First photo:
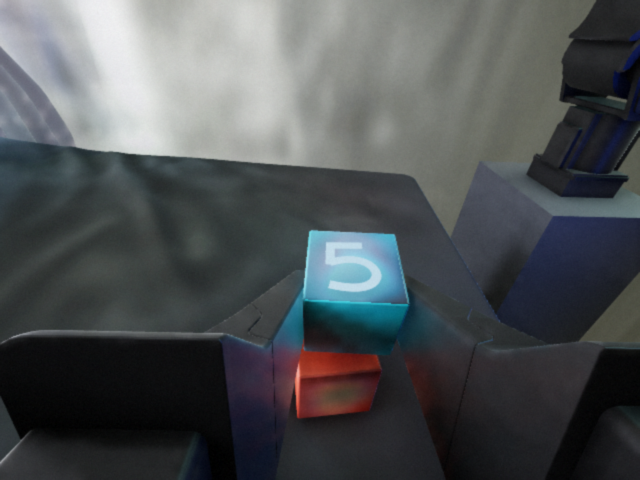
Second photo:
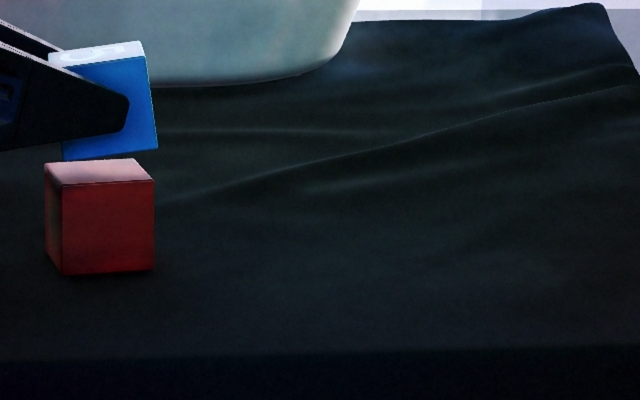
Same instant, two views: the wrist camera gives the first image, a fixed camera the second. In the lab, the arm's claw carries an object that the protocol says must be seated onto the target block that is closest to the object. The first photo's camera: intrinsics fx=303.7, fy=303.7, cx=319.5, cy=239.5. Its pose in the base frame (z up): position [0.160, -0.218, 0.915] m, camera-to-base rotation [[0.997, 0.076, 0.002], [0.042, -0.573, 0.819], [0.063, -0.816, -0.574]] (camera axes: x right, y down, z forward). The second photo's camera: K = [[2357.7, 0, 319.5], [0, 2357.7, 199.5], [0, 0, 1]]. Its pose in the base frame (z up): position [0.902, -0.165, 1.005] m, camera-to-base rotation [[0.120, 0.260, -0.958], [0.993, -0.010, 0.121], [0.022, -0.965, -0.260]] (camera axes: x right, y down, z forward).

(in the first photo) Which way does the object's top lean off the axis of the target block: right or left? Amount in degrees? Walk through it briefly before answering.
Leading end at [346, 316]
20 mm back along its center line: [351, 282]
If it were straight, that would be at [352, 277]
The difference has a component of 0.7 px left
At about 2.99 px/mm, that's 0.7 / 2.99 = 0.2 mm
Its top leans asin(0.2 / 20) = 1° that way, so its leading end points right
Answer: left, 1°

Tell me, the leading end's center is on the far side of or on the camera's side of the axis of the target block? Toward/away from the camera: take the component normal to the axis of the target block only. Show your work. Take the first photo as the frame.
The first photo: leading end at [346, 316], target block at [334, 337]
The second photo: leading end at [108, 146], target block at [98, 170]
Let g be the gap along the axis, d the offset away from the first photo's camera, and s the offset to the right in the first photo
s ≈ 3.1 mm
In the first photo it looks 8.3 mm out along the axis: 0.61 g + 0.79 d - 0.02 s = 8.3
In the second photo it looks 7.9 mm out along the axis: 0.97 g - 0.03 d - 0.25 s = 7.9
Solving: g = 9.1 mm, d = 3.6 mm
Answer: far side

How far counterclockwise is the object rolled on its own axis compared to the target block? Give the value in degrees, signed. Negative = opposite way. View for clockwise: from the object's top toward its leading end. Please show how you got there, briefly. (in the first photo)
Across its leading end, its midline runs from [306, 314] to [385, 318]
Matched to the target block, that would run from [306, 320] to [384, 313]
So it's rolled about 9° clockwise
Answer: -9

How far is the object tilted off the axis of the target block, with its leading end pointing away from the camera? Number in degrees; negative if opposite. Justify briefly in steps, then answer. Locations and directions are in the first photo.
If it were straight, the object would be seen about 42° from end-on
It's seen about 34° from end-on
Its top leans 42 - 34 = 8° towards the camera, so its leading end points away from the camera
Answer: 8
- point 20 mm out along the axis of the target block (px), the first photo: [339, 301]
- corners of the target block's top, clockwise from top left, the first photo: [293, 310], [362, 306], [383, 370], [298, 378]
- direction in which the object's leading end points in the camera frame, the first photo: [-0.03, 0.73, 0.68]
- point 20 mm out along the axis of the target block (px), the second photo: [98, 109]
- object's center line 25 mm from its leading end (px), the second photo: [97, 69]
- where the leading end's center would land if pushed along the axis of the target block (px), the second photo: [108, 173]
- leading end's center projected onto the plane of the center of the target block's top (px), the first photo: [343, 331]

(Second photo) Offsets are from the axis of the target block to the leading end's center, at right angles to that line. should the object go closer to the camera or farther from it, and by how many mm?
farther from the camera, 3.4 mm

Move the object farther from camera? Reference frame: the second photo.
Yes
